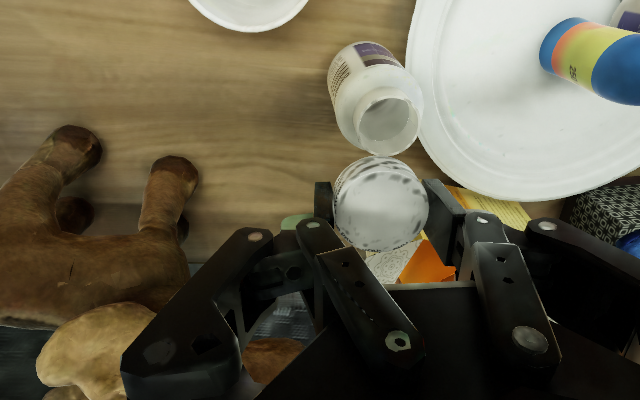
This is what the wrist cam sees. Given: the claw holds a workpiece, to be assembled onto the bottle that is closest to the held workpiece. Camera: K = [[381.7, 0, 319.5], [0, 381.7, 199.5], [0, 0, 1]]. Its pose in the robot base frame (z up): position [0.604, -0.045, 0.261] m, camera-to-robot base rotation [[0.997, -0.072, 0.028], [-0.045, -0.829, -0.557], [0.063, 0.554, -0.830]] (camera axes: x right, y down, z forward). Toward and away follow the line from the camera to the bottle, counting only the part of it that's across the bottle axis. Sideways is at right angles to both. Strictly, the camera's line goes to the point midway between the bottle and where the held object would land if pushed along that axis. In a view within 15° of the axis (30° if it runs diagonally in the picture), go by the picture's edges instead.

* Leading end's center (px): (375, 195)
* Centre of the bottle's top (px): (388, 127)
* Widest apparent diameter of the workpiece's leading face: 87 px
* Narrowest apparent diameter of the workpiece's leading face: 77 px
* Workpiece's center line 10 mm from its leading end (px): (378, 205)
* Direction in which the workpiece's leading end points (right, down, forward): [-0.02, -0.43, 0.90]
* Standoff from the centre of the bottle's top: 27.2 mm
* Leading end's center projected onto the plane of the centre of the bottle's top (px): (365, 166)
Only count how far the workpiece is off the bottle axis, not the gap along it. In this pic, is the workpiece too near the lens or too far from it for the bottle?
Too far
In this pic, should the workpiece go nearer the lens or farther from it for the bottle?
Nearer
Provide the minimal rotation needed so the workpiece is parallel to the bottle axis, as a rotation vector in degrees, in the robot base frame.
[9, 2, 0]
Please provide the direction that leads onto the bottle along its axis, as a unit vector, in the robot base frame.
[0.00, 0.00, -1.00]
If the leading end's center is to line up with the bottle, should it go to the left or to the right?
Right
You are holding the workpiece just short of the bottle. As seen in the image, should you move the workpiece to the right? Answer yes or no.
Yes
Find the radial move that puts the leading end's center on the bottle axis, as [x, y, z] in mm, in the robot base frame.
[10.7, 20.0, 0.0]
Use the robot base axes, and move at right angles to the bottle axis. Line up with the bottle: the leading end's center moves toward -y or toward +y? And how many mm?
20.0 mm +y
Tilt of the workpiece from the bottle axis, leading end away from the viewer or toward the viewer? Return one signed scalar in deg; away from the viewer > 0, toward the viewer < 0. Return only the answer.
9
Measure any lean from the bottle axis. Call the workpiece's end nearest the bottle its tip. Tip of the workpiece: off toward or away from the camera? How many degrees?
Away, 9°
